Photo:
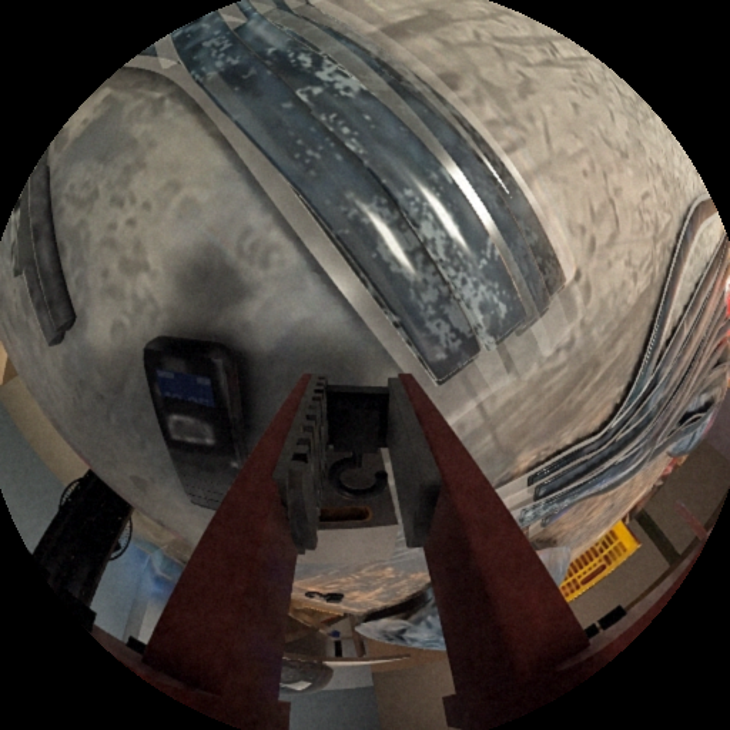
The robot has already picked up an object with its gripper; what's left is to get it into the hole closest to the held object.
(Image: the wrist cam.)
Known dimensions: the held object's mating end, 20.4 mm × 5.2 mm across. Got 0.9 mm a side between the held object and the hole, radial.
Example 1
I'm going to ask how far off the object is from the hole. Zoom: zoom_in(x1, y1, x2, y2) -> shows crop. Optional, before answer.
zoom_in(230, 380, 480, 630)
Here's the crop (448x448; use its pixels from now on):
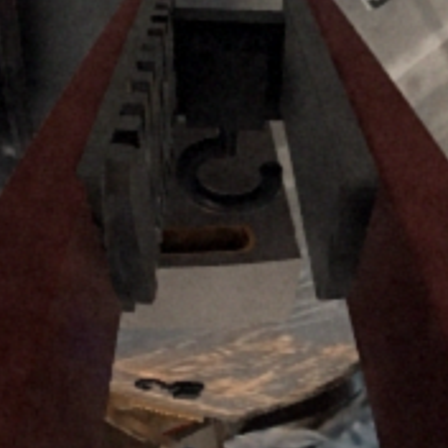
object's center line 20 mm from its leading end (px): [228, 138]
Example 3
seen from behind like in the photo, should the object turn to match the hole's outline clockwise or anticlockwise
anticlockwise
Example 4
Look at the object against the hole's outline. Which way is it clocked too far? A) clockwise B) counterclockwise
A
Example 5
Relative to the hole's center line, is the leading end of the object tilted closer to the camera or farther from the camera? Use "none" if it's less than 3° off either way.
none
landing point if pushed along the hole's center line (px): [229, 255]
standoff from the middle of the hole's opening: 16 mm
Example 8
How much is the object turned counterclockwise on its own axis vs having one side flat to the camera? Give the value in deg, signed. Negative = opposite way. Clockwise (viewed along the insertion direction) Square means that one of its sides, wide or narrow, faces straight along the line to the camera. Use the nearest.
-5
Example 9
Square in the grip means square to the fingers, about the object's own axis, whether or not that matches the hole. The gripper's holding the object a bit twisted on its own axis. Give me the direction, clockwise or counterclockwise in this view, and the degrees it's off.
Clockwise, 6°
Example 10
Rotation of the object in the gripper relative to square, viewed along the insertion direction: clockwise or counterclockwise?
Clockwise
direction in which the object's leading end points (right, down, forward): [-0.01, 0.93, 0.37]
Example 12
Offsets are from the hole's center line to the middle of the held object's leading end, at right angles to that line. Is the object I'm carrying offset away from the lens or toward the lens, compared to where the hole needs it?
It's offset toward the lens.
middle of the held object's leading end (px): [229, 211]
